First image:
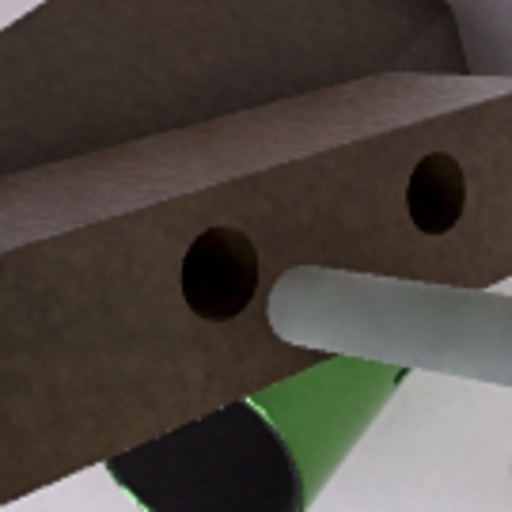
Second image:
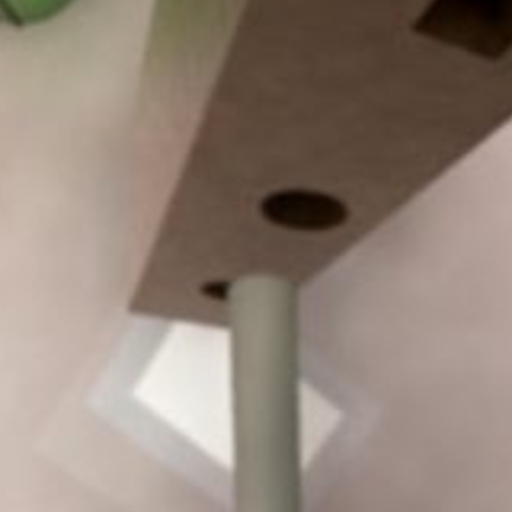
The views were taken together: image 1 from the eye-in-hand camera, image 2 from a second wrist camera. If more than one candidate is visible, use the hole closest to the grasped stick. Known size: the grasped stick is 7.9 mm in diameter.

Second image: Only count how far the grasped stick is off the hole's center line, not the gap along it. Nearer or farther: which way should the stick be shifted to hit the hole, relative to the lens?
Nearer

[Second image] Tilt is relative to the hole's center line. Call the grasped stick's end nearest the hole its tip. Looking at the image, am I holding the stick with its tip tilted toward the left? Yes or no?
Yes

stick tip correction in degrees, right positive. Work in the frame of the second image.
5

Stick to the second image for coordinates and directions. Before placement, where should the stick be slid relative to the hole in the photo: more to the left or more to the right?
It should be slid more to the right.

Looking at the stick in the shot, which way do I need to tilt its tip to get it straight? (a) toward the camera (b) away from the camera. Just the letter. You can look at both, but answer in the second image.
a

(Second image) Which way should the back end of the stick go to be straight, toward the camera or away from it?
Away from the camera, by 7°.
